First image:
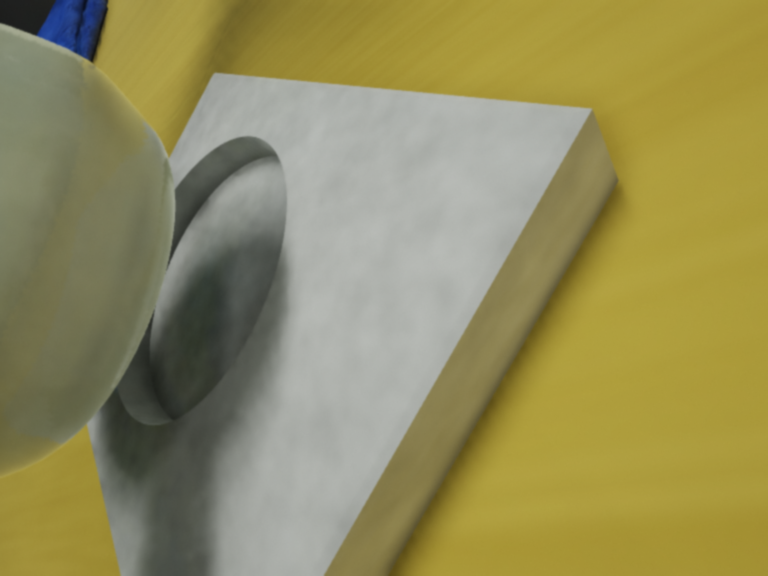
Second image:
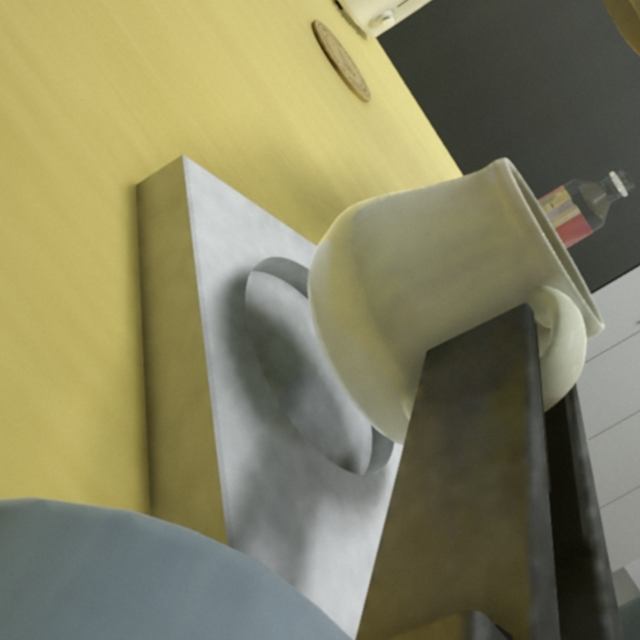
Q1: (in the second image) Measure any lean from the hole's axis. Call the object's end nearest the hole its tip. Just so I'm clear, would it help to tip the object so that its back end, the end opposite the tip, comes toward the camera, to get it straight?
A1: No

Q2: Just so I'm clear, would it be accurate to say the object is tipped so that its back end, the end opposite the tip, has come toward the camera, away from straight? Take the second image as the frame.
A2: Yes

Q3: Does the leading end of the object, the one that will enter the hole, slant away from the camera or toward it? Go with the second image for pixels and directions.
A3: away

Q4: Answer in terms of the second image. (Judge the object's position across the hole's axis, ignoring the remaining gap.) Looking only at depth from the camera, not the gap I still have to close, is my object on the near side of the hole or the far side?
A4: It's on the near side.

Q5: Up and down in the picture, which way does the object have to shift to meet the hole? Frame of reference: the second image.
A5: Up
